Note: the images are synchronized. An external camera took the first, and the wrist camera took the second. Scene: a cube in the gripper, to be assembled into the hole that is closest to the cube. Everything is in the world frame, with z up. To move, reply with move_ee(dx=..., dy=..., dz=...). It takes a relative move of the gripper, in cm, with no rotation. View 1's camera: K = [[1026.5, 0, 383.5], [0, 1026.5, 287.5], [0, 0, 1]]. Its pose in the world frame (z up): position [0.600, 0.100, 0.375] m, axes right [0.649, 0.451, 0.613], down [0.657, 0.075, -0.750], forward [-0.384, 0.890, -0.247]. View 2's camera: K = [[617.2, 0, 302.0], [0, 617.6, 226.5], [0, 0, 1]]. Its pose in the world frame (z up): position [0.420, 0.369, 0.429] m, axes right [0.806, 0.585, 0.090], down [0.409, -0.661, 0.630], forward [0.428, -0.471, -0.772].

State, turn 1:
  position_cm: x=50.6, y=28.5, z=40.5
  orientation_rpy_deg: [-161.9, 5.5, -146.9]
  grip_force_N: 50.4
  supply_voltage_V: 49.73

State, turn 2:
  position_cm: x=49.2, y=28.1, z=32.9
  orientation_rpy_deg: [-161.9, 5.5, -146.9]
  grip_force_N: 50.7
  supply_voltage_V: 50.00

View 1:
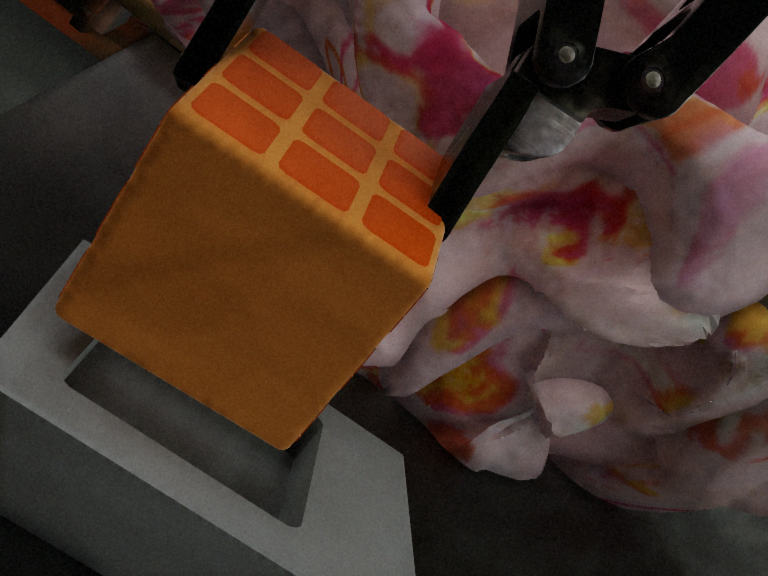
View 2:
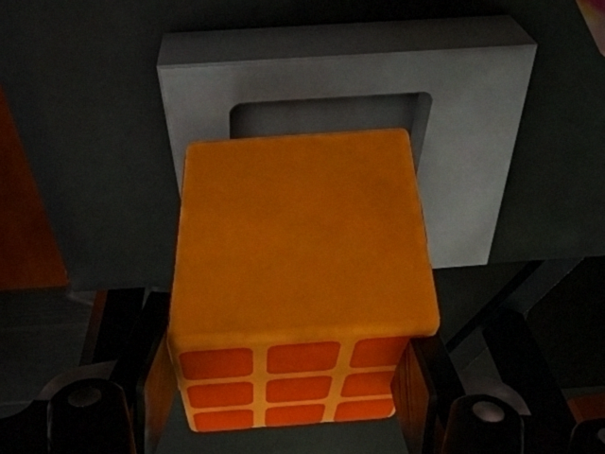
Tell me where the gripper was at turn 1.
x=50.6, y=28.5, z=40.5
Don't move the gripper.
move_ee(dx=0.0, dy=0.0, dz=0.0)
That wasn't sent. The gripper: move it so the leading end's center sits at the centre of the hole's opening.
move_ee(dx=1.1, dy=0.3, dz=-1.5)
